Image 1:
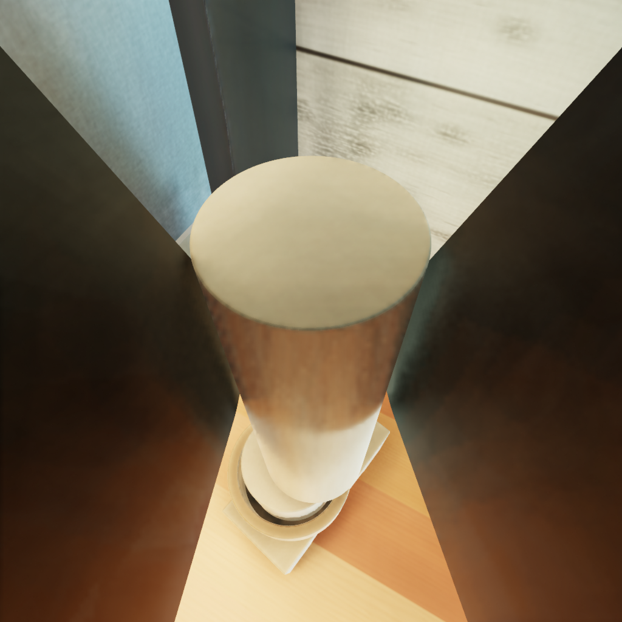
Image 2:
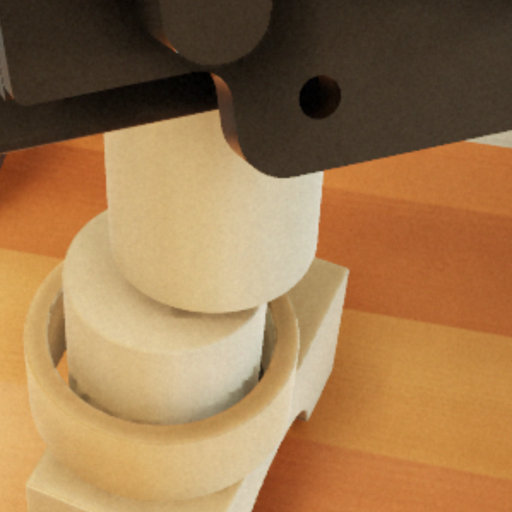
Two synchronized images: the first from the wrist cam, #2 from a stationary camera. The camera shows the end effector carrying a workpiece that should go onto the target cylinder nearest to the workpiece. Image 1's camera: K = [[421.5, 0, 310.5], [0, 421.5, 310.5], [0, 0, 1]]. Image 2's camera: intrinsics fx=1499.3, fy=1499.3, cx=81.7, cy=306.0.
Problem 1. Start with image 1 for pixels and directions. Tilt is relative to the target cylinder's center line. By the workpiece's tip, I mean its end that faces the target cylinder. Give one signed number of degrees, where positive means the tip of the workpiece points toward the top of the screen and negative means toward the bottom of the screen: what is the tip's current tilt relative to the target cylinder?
-4

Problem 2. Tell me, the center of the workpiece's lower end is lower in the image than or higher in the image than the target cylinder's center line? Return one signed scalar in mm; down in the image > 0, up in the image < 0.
-1.9
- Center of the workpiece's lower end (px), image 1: (314, 450)
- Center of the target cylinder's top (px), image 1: (289, 458)
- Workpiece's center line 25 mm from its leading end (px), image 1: (313, 420)
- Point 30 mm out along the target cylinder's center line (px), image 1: (283, 432)
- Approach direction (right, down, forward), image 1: [0.01, 0.51, 0.86]
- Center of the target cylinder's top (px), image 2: (165, 269)
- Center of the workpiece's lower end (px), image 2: (212, 237)
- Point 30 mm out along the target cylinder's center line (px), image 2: (168, 113)
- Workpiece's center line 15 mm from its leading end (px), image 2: (214, 157)
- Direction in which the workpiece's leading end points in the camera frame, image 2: [0.05, 0.67, 0.74]
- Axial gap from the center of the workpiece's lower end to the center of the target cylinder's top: 2.4 mm
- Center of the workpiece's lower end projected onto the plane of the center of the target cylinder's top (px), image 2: (212, 249)
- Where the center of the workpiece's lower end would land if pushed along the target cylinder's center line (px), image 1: (314, 452)

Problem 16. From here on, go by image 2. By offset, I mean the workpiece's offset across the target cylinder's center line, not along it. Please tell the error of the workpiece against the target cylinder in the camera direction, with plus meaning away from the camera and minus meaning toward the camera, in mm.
+4.0 mm
